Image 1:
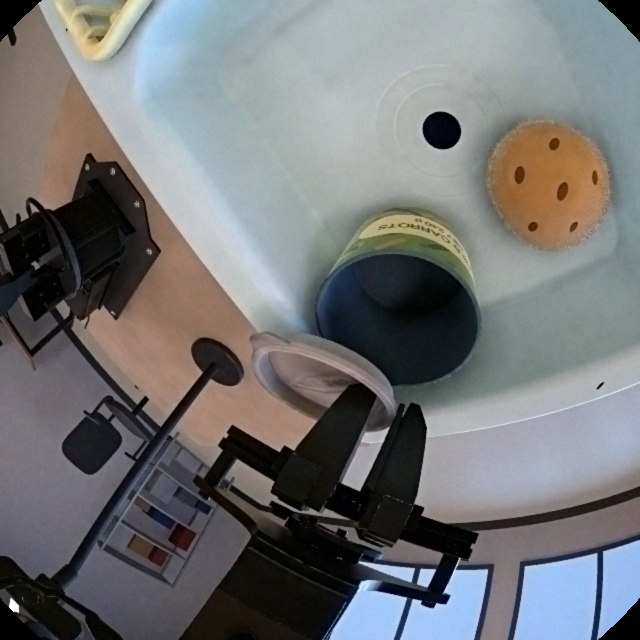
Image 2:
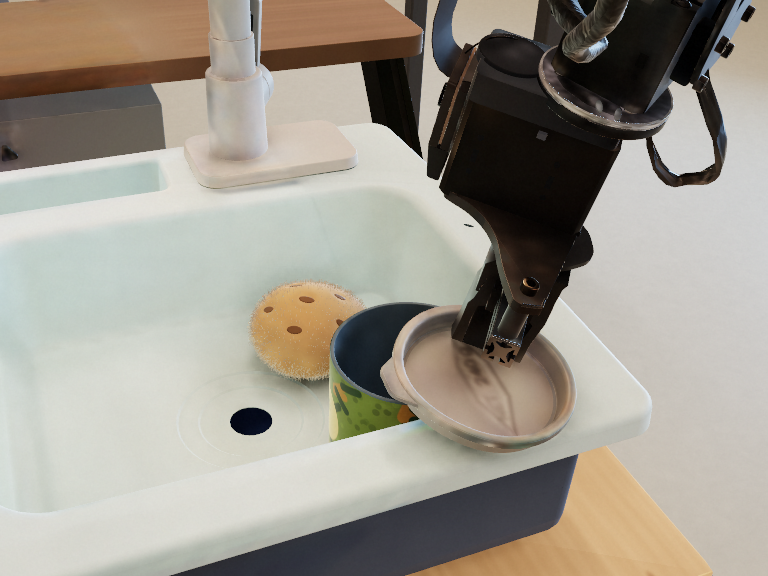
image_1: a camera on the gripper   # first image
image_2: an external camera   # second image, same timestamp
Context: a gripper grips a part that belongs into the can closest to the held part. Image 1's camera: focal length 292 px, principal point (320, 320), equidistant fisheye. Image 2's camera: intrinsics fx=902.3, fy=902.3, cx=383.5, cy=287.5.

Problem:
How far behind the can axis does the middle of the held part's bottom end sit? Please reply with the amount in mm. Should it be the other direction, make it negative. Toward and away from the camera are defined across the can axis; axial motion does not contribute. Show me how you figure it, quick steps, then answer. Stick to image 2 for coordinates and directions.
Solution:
Image 2: leading end at (478, 386), can at (413, 349)
Image 1: leading end at (327, 378), can at (395, 329)
Let g be the gap along the axis, d the offset away from image 2's camera, and s the offset to the right in image 2
s ≈ 24.9 mm
In image 2 it looks -11.1 mm out along the axis: 0.79 g + 0.62 d - 0.03 s = -11.1
In image 1 it looks -23.6 mm across the axis (right is positive): 0.99 d + 0.1 s = -23.6
Solving: g = 7.6 mm, d = -26.4 mm
=> -26.4
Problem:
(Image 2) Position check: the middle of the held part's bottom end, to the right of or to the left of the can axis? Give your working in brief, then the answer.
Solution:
Leading end at (478, 386), can at (413, 349)
Gap along the axis ≈ 7.3 mm
Pushed straight in, it lands at (475, 402)
Its miss has a component of 68.1 px to the right
Scale that way ≈ 2.73 px/mm
Offset = 68.1 / 2.73 = 24.9 mm
=> right
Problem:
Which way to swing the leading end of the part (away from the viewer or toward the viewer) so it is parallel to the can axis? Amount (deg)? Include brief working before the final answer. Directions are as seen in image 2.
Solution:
Leading end at (478, 386)
10 mm back along its center line: (486, 367)
If it were straight, that would be at (481, 364)
The difference has a component of 1.6 px toward the viewer
At about 1.83 px/mm, that's 1.6 / 1.83 = 0.9 mm
Its rear end leans asin(0.9 / 10) = 5° that way, so its leading end points away from the viewer
=> 5 degrees toward
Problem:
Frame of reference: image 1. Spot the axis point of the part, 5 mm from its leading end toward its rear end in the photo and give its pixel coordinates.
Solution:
(323, 388)
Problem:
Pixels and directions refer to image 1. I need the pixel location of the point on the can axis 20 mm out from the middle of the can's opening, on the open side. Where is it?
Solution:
(387, 368)
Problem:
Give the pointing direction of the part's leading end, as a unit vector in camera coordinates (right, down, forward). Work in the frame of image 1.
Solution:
[0.38, -0.72, 0.58]
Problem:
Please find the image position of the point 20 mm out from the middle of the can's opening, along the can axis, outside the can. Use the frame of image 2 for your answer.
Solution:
(416, 306)
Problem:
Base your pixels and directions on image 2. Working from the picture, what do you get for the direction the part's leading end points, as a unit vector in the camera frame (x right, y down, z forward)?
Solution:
[-0.23, 0.74, 0.64]
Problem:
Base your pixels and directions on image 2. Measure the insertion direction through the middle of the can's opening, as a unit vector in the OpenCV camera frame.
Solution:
[-0.04, 0.83, 0.56]
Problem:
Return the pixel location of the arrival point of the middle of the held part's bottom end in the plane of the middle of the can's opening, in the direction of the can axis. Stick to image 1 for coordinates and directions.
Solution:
(332, 366)
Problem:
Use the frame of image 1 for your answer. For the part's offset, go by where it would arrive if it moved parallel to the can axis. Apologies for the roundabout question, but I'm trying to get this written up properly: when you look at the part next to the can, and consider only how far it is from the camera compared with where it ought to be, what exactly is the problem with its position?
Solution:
It's too far from the camera
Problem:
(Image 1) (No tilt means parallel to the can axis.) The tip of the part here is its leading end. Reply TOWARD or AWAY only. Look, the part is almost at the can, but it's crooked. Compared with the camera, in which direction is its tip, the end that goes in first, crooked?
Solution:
TOWARD
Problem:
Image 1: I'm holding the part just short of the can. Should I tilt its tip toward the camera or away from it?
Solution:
Away from the camera.
